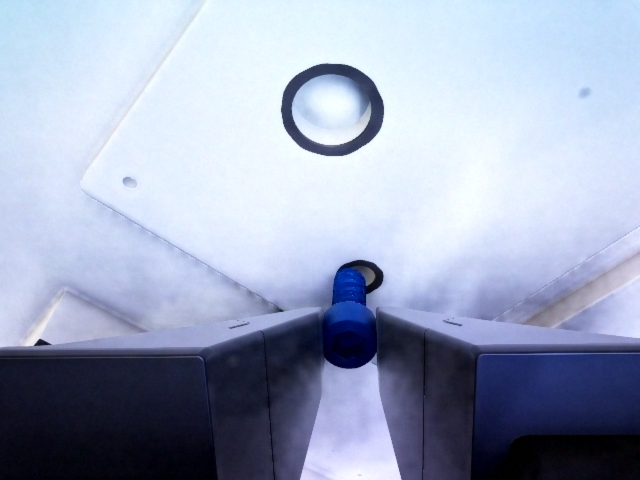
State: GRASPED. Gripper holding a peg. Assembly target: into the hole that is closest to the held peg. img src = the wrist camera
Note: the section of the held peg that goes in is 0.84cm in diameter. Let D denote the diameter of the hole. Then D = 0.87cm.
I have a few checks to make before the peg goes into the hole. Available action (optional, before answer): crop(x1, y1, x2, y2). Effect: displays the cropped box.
crop(220, 200, 410, 390)
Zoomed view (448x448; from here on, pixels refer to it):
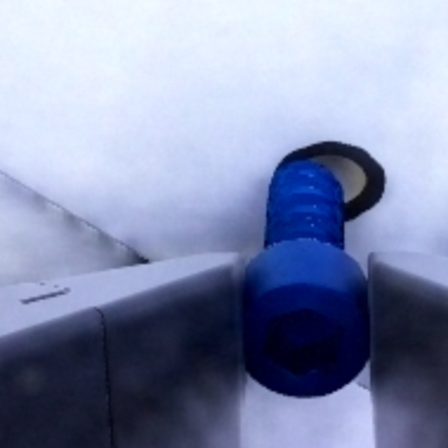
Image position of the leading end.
[305, 192]
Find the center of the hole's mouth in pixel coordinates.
[327, 183]
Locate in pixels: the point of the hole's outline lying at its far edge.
[328, 211]
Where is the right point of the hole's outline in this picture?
[367, 183]
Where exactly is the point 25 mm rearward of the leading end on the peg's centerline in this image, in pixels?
[306, 316]
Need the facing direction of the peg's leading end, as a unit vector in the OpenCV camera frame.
[0.04, -0.40, 0.92]
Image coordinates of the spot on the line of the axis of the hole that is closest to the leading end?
[328, 207]
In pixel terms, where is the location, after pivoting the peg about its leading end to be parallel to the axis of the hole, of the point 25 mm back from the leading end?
[307, 373]
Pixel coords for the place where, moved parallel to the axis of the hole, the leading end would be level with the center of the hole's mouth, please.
[305, 169]
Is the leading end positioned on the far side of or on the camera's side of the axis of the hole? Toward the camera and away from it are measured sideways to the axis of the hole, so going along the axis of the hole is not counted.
camera's side
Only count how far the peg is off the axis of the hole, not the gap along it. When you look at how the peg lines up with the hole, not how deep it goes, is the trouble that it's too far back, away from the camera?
No
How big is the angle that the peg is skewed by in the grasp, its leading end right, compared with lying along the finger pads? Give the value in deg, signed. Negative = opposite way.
0
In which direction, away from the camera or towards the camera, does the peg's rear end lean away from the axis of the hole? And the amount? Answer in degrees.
towards, 16 degrees
